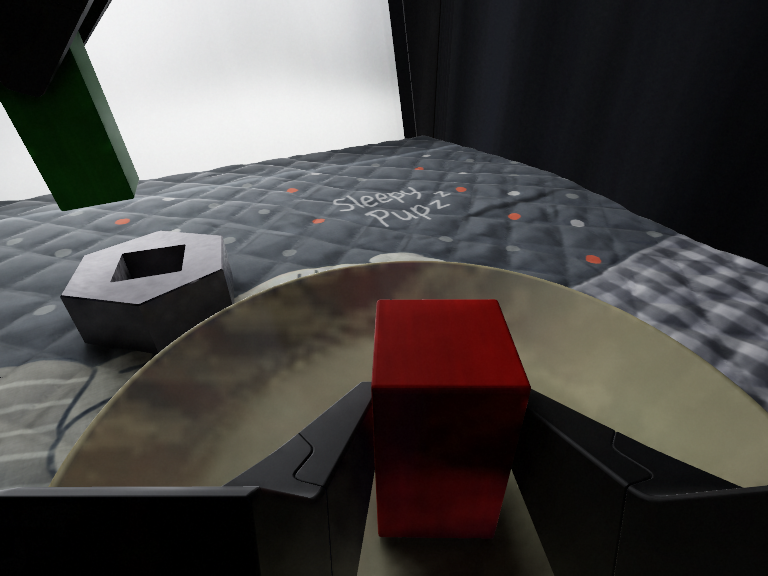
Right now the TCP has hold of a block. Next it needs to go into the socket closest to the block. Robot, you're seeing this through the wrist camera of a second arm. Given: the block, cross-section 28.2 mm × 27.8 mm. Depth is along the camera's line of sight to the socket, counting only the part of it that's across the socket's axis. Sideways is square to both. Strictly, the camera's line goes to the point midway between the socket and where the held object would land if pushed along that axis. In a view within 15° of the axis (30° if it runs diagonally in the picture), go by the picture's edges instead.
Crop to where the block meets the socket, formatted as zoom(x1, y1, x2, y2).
zoom(0, 40, 340, 380)
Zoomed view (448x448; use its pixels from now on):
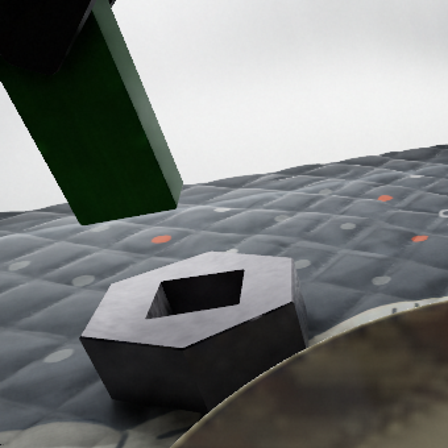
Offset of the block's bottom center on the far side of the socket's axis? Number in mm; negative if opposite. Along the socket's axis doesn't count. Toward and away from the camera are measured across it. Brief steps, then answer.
Bottom at (136, 203), socket at (198, 292)
Gap along the axis ≈ 31.7 mm
Pushed straight in, it lands at (169, 284)
Its miss has a component of 14.8 px away from the camera
Scale that way ≈ 1.14 px/mm
Offset = 14.8 / 1.14 = 13.0 mm
Answer: 13.0
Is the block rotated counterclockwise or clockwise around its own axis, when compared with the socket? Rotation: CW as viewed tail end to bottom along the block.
Counterclockwise
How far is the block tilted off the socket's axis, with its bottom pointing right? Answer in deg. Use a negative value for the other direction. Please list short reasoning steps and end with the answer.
Bottom at (136, 203)
30 mm back along its center line: (93, 112)
If it were straight, that would be at (99, 111)
The difference has a component of 6.2 px left
At about 3.8 px/mm, that's 6.2 / 3.8 = 1.6 mm
Its tail end leans asin(1.6 / 30) = 3° that way, so its bottom points right
Answer: 3
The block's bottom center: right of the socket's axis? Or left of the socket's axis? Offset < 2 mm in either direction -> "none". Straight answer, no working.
Left
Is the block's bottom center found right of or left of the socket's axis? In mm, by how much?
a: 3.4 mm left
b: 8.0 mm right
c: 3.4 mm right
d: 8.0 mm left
d
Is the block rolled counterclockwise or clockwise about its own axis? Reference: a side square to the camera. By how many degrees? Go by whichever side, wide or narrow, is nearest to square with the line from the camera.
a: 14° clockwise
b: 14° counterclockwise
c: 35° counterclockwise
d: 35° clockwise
a
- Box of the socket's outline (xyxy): [144, 268, 244, 319]
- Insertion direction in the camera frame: [0.01, 0.84, 0.55]
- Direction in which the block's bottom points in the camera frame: [0.05, 0.82, 0.58]
